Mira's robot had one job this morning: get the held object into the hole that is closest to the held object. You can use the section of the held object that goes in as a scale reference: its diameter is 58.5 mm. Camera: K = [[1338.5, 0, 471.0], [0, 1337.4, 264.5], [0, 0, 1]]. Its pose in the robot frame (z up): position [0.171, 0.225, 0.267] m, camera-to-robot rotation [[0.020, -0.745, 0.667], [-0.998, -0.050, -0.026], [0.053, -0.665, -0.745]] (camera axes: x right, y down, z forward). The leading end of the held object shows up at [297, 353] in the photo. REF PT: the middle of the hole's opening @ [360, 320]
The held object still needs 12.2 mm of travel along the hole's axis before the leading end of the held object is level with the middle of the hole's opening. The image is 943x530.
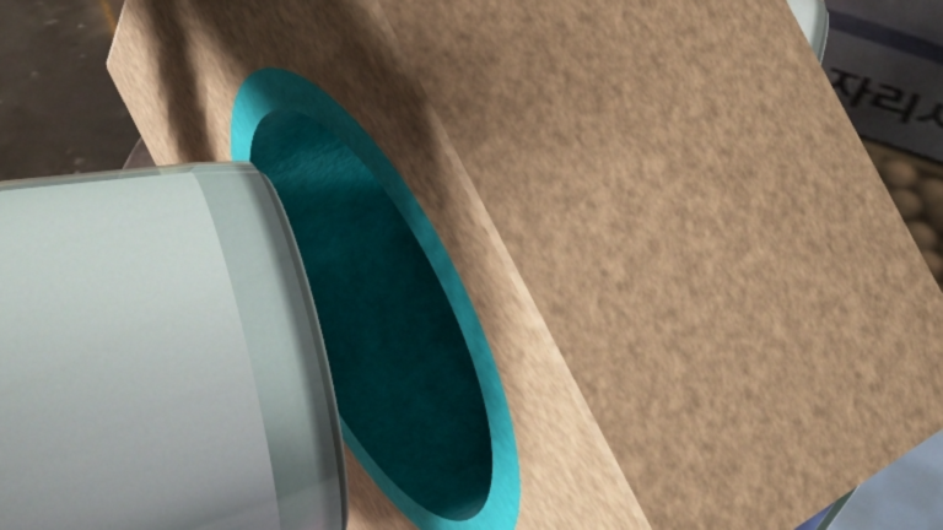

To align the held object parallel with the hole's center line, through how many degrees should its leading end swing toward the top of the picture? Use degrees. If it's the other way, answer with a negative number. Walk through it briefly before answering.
Leading end at [297, 353]
30 mm back along its center line: [68, 406]
If it were straight, that would be at [87, 457]
The difference has a component of 54.5 px toward the top of the picture
At about 7.94 px/mm, that's 54.5 / 7.94 = 6.9 mm
Its back end leans asin(6.9 / 30) = 13° that way, so its leading end points toward the bottom of the picture
Final answer: 13
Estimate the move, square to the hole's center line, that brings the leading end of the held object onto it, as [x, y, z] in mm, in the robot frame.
[3.0, 2.2, -4.9]
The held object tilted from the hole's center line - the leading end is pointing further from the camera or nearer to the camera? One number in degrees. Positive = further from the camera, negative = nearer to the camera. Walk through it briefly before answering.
If it were straight, the held object would be seen about 74° from end-on
It's seen about 82° from end-on
Its back end leans 82 - 74 = 8° further from the camera, so its leading end points nearer to the camera
Final answer: -8
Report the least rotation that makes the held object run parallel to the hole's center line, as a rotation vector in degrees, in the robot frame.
[-1, 0, 16]
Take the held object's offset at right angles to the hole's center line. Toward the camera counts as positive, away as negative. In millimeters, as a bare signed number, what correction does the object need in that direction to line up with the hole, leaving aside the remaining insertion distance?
-6.2
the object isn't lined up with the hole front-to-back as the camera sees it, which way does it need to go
back, away from the camera
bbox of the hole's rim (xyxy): [249, 109, 492, 521]
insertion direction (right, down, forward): [0.82, -0.40, 0.42]
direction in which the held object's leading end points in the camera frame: [0.94, -0.21, 0.27]
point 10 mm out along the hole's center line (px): [299, 350]
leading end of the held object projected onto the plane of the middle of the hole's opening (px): [375, 315]
